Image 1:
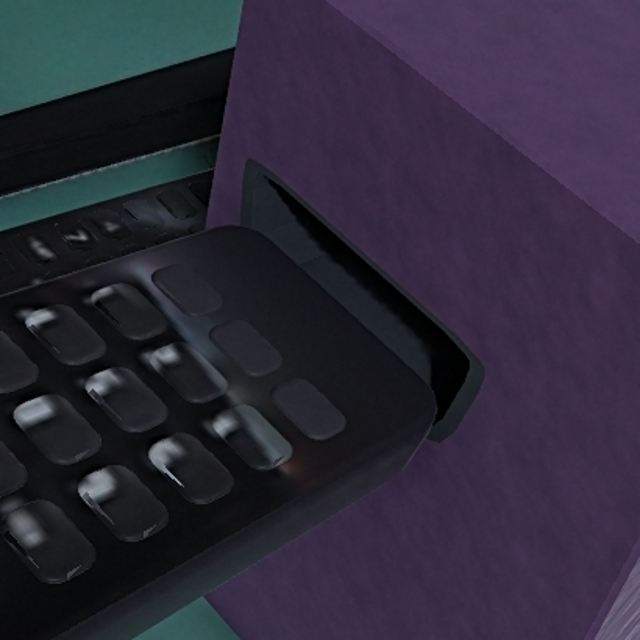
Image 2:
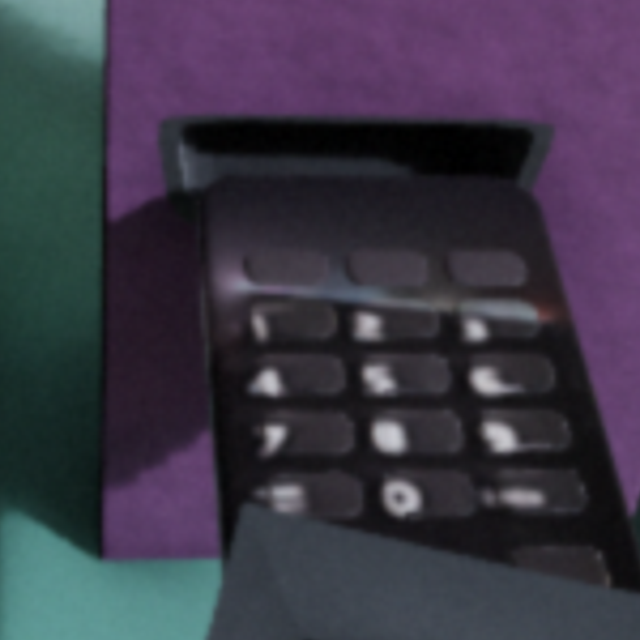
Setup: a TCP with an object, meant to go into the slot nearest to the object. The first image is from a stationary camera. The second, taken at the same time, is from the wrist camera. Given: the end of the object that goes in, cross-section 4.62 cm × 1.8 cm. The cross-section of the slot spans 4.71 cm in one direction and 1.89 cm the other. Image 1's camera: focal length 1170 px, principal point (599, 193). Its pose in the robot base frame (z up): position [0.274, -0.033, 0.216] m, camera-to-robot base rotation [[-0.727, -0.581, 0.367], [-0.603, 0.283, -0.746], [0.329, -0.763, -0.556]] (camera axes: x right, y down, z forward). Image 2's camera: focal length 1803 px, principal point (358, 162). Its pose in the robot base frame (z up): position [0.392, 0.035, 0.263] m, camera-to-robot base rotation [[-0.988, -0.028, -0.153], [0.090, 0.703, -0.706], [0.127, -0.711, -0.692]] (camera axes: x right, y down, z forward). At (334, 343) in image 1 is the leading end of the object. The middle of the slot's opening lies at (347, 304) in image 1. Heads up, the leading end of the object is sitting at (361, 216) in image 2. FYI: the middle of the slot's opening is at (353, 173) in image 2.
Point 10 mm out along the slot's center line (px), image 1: (293, 328)
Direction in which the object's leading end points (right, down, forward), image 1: [0.57, -0.24, 0.79]
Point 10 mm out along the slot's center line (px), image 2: (360, 227)
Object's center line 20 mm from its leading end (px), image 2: (379, 321)
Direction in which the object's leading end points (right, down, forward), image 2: [-0.12, -0.65, 0.75]
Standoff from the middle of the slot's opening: 2.4 mm
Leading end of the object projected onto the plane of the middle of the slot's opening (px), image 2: (359, 203)
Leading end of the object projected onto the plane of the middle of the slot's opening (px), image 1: (346, 337)
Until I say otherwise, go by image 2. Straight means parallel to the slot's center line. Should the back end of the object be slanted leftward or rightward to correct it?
It should be slanted leftward.
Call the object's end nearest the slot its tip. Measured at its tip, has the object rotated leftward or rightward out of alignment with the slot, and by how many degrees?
Leftward, 2°
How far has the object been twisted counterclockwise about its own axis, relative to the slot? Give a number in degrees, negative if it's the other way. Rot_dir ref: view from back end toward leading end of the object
-1
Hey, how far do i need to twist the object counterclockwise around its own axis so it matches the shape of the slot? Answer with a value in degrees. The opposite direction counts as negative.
1
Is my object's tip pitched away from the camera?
Yes.
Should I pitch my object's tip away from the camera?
No.
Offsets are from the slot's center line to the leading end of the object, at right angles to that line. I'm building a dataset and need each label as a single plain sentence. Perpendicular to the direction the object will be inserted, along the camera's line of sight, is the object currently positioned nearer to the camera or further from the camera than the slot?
It is positioned further from the camera.
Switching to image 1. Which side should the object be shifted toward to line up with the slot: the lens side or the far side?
the lens side
